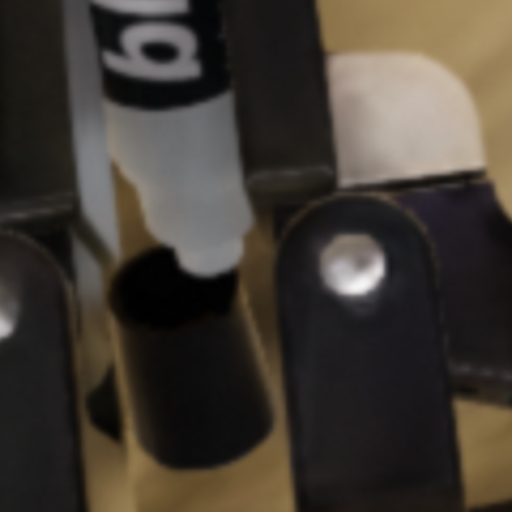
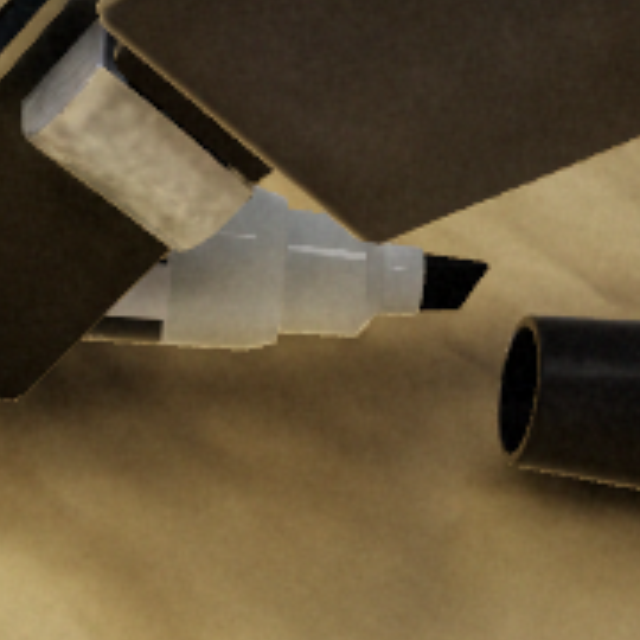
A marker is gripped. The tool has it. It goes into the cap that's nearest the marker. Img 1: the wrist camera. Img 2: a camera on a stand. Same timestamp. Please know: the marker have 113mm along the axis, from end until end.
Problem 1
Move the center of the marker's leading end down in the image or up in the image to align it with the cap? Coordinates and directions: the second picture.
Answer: down
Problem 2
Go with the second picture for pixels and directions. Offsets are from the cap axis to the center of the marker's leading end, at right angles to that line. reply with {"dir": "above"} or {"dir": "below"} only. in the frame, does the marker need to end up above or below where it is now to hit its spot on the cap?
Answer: {"dir": "below"}
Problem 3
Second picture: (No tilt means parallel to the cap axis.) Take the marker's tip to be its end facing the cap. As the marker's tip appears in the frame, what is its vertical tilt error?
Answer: Tip tilted up
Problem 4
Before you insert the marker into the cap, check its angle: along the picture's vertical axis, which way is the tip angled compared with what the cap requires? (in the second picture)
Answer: Up
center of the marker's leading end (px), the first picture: (221, 306)
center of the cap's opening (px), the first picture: (172, 286)
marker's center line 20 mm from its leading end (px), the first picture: (194, 162)
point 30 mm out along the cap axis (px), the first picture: (124, 84)
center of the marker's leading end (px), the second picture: (486, 278)
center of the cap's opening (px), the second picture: (518, 389)
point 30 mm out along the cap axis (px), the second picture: (224, 354)
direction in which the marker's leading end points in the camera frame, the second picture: [1.00, 0.08, 0.06]
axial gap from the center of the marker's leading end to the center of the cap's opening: 4.7 mm
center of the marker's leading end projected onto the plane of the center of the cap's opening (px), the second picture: (531, 284)
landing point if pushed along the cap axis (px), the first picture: (227, 335)
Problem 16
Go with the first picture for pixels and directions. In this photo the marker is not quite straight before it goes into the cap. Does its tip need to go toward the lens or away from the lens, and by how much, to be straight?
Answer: Away from the lens, 3°
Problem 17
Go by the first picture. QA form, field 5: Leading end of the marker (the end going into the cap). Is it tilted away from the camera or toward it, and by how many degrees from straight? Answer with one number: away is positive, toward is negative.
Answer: -3°
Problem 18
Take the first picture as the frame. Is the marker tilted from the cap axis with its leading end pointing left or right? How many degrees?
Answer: 1° left
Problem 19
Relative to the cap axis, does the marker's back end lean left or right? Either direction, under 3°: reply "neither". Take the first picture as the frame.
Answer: neither
